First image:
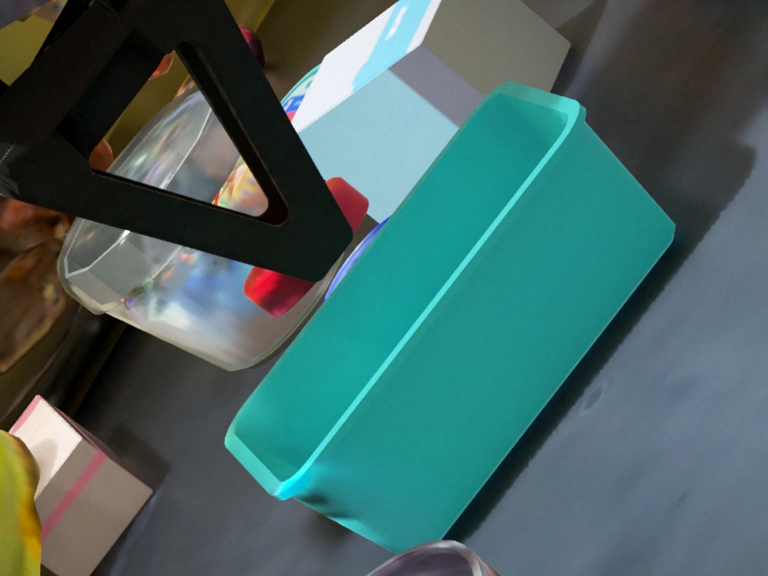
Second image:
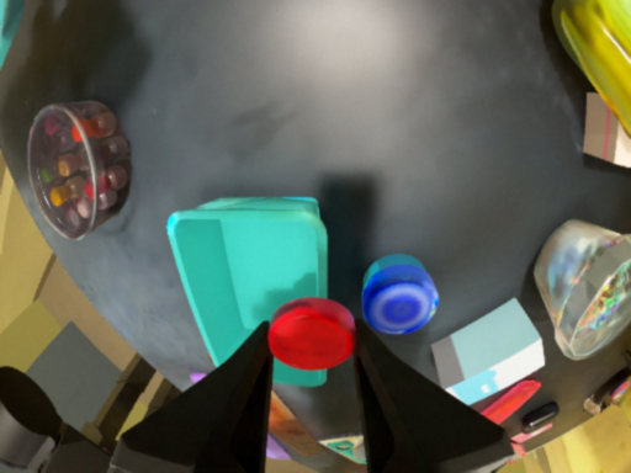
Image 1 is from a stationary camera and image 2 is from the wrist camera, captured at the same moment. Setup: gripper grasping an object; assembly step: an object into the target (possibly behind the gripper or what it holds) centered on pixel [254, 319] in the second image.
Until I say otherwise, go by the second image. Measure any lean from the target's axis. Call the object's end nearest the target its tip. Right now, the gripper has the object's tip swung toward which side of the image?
Left

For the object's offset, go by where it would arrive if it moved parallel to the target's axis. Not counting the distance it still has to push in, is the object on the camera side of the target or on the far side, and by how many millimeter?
On the camera side, 14.1 mm.

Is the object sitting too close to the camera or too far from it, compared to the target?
Too close

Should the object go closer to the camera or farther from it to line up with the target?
Farther

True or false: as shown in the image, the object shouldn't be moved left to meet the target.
False

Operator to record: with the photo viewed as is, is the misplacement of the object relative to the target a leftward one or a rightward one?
Rightward

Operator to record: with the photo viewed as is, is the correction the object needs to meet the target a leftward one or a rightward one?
Leftward
